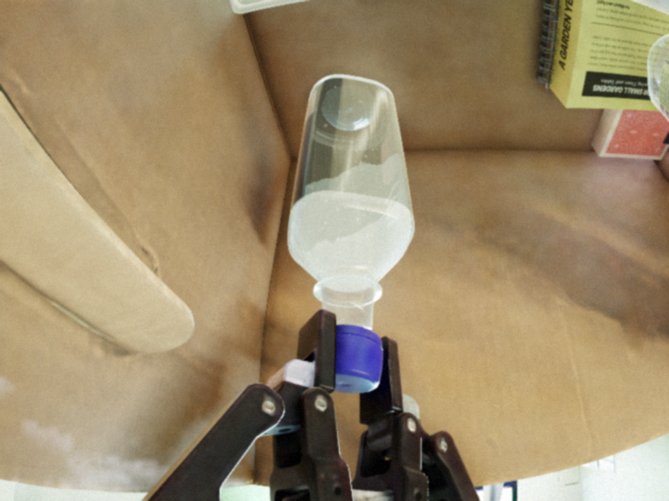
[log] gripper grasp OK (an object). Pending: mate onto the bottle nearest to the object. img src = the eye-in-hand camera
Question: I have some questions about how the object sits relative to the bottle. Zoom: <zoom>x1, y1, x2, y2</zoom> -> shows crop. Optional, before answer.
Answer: <zoom>300, 300, 420, 420</zoom>
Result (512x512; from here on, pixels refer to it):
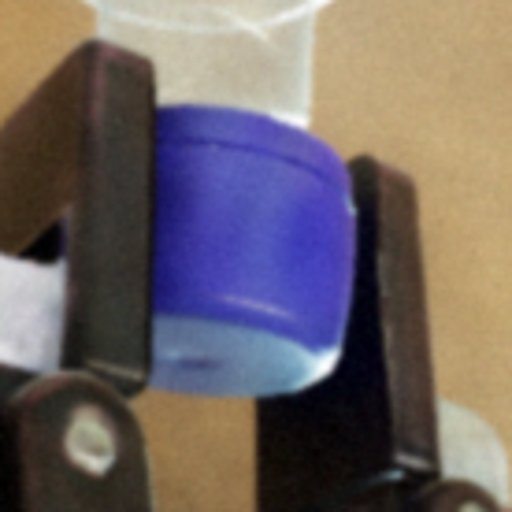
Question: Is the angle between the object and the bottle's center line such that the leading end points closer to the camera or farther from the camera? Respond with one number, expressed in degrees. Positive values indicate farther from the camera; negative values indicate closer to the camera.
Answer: 8
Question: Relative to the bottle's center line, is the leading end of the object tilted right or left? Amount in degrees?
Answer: Right, 6°
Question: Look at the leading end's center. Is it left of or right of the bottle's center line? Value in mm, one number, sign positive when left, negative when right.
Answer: -1.5
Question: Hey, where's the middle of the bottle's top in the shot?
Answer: (203, 122)
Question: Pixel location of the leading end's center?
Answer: (216, 166)
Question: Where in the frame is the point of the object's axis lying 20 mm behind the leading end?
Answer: (192, 342)
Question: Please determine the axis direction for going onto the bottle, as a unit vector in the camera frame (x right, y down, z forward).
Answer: [0.03, -0.84, 0.55]
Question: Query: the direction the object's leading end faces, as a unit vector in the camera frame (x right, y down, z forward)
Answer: [0.14, -0.75, 0.65]
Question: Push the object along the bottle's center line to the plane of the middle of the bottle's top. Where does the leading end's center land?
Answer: (217, 119)
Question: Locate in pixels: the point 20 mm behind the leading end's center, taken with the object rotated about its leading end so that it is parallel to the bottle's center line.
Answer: (213, 350)
